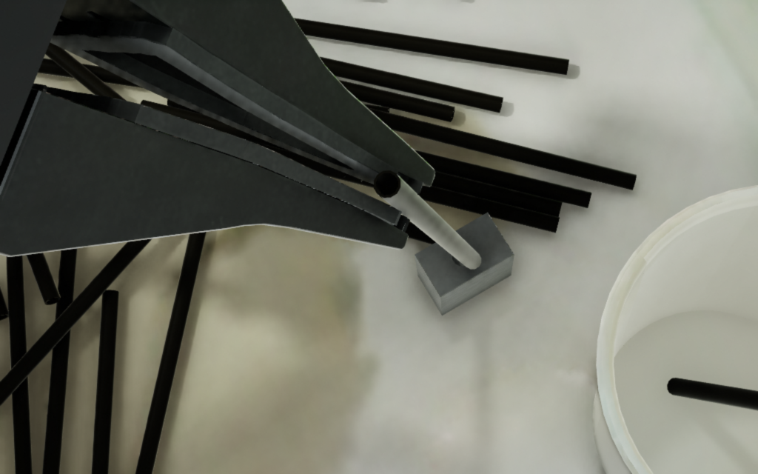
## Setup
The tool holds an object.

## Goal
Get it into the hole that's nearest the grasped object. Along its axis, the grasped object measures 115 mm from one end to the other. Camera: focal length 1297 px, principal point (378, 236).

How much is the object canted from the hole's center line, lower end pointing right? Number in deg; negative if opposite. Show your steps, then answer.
Lower end at (472, 260)
50 mm back along its center line: (444, 235)
If it were straight, that would be at (474, 201)
The difference has a component of 30.3 px left
At about 4.98 px/mm, that's 30.3 / 4.98 = 6.1 mm
Its top leans asin(6.1 / 50) = 7° that way, so its lower end points right
Answer: +7

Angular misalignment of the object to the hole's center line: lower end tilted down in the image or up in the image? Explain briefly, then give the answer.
Lower end at (472, 260)
50 mm back along its center line: (444, 235)
If it were straight, that would be at (474, 201)
The difference has a component of 32.4 px down in the image
At about 4.79 px/mm, that's 32.4 / 4.79 = 6.8 mm
Its top leans asin(6.8 / 50) = 8° that way, so its lower end points up in the image
Answer: Up

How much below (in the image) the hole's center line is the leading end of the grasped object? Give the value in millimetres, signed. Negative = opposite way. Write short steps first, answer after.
Lower end at (472, 260), hole at (462, 256)
Gap along the axis ≈ 2.3 mm
Pushed straight in, it lands at (472, 262)
Its miss has a component of 6.5 px down in the image
Scale that way ≈ 4.04 px/mm
Offset = 6.5 / 4.04 = 1.6 mm
Answer: +1.6
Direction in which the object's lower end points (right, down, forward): [0.18, 0.12, 0.98]
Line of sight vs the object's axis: 9 deg
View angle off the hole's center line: 14 deg
